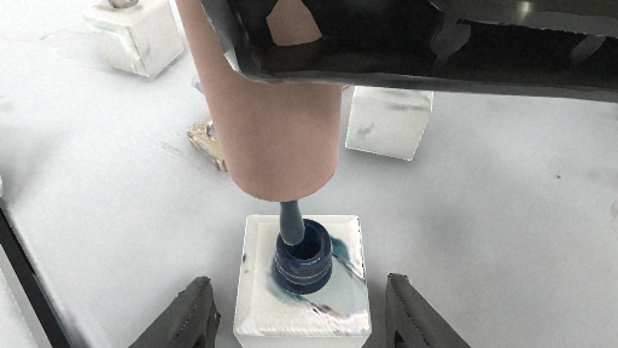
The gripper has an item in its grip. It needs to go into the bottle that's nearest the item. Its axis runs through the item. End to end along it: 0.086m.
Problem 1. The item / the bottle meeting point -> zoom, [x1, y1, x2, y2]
[210, 150, 370, 310]
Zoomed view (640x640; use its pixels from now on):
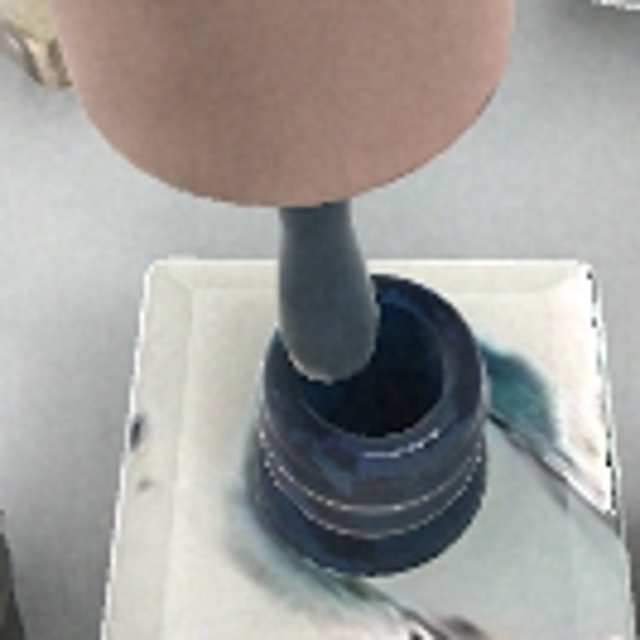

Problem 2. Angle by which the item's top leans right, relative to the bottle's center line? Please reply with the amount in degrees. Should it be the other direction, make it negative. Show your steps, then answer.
Bottom at [332, 350]
20 mm back along its center line: [301, 110]
If it were straight, that would be at [323, 109]
The difference has a component of 22.5 px left
At about 26.31 px/mm, that's 22.5 / 26.31 = 0.9 mm
Its top leans asin(0.9 / 20) = 3° that way, so its bottom points right
Final answer: -3

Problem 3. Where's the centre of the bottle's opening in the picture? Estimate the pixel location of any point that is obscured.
[373, 361]

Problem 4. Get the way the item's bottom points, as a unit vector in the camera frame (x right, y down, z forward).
[0.02, 0.61, 0.79]

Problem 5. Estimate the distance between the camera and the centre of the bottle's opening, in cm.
7.0 cm

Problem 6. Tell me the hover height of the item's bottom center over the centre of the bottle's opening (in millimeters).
2.0

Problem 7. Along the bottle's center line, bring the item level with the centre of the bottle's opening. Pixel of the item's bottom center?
[332, 368]
